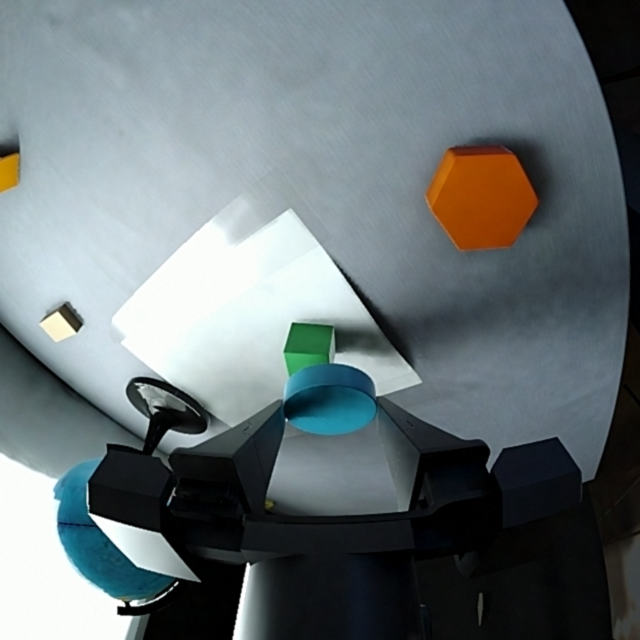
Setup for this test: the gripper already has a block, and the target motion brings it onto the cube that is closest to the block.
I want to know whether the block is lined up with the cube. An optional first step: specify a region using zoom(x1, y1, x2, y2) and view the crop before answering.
zoom(250, 320, 420, 490)
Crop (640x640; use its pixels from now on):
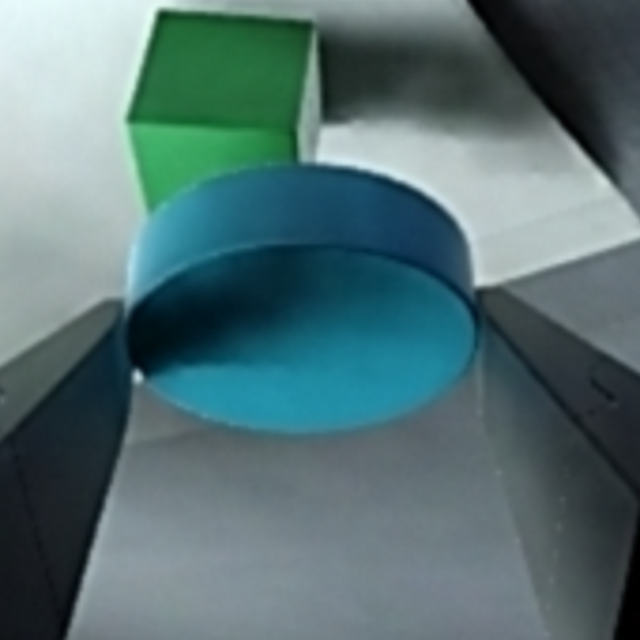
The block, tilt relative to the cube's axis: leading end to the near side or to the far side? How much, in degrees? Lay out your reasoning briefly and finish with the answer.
If it were straight, the block would be seen about 56° from end-on
It's seen about 54° from end-on
Its tail end leans 56 - 54 = 2° to the near side, so its leading end points to the far side
Answer: 2° to the far side
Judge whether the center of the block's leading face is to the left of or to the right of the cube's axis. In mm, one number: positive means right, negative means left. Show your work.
Leading end at (301, 270), cube at (217, 183)
Gap along the axis ≈ 13.4 mm
Pushed straight on, it lands at (311, 201)
Its miss has a component of 95.4 px right
Scale that way ≈ 6.34 px/mm
Offset = 95.4 / 6.34 = 15.0 mm
Answer: 15.0
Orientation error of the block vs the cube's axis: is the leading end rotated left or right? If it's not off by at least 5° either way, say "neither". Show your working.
Leading end at (301, 270)
10 mm back along its center line: (301, 325)
If it were straight, that would be at (293, 325)
The difference has a component of 8.1 px right
At about 6.84 px/mm, that's 8.1 / 6.84 = 1.2 mm
Its tail end leans asin(1.2 / 10) = 7° that way, so its leading end points left
Answer: Left
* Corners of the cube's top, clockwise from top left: (120, 121), (298, 132), (306, 240), (145, 228)
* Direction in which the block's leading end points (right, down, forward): [0.02, -0.66, 0.75]
